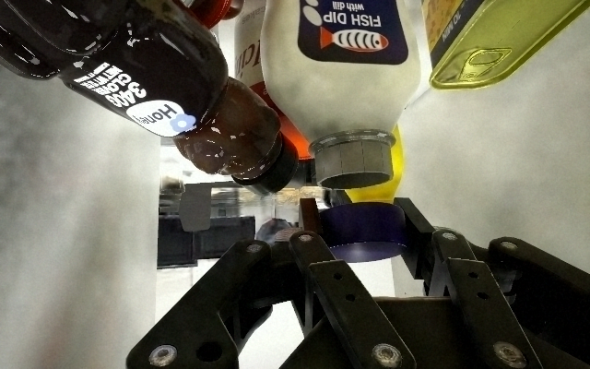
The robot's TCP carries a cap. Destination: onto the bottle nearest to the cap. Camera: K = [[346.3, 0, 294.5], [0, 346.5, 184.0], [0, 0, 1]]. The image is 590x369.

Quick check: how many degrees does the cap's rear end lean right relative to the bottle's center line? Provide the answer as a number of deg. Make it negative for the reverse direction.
0
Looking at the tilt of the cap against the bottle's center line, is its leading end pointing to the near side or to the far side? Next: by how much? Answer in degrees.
12° to the far side
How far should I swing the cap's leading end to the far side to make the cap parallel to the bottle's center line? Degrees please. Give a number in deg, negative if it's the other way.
-12
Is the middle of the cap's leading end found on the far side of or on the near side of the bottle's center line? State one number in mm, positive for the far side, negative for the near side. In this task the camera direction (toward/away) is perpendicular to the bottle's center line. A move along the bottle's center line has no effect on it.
3.0
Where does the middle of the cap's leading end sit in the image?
(357, 217)
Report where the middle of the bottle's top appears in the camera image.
(354, 181)
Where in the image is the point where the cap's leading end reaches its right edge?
(404, 213)
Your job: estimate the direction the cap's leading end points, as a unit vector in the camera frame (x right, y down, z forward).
[-0.02, -0.91, 0.42]
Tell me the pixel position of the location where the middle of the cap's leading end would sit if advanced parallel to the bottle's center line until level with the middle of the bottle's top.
(354, 183)
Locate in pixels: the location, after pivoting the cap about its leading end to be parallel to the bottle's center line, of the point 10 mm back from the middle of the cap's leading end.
(359, 239)
